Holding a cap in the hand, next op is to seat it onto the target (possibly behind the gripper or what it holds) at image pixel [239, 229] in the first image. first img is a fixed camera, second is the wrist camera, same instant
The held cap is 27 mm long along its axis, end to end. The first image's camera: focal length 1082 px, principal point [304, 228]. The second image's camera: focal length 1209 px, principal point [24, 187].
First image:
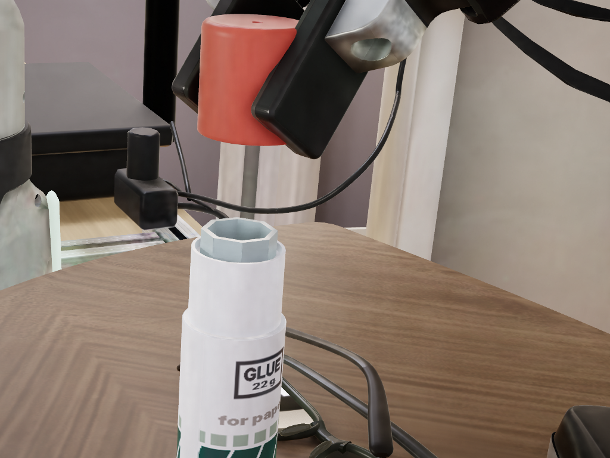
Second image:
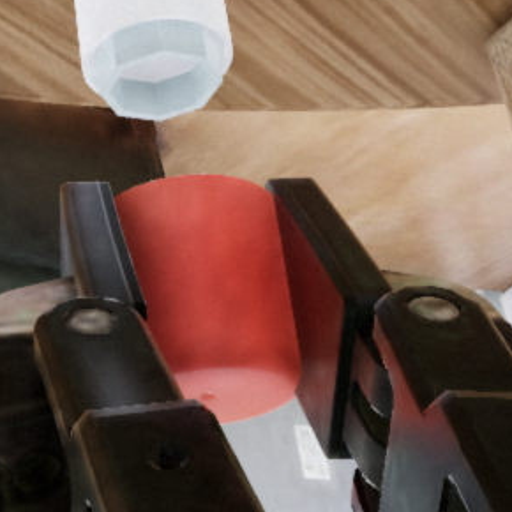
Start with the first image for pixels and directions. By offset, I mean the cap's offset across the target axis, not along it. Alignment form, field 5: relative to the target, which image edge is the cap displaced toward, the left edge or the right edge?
Right edge
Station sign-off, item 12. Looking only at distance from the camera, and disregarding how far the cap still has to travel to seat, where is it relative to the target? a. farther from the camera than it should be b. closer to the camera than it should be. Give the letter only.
a
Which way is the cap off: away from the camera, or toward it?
away
